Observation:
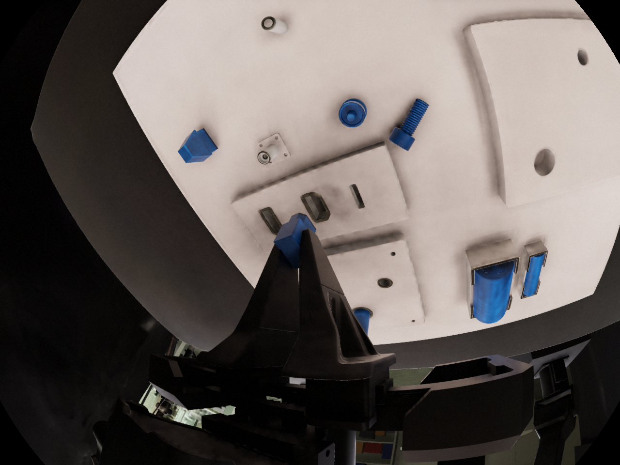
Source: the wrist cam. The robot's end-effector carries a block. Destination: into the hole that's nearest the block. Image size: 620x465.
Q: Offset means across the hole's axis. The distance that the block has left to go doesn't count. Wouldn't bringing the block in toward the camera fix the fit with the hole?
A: Yes
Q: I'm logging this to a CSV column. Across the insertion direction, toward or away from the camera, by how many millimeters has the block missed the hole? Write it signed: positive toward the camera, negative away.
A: -1.8
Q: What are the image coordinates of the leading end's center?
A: x=305, y=224
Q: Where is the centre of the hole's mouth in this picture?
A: x=316, y=207
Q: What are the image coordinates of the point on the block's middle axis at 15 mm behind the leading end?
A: x=298, y=240
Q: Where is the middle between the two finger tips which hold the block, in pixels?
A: x=297, y=236
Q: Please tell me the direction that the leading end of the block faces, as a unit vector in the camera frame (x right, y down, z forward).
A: [0.23, -0.60, 0.76]
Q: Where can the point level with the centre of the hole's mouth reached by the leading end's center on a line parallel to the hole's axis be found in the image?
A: x=312, y=208
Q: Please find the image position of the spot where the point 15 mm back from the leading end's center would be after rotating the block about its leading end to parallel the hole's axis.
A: x=298, y=240
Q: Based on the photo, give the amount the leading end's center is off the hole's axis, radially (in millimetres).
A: 2.8
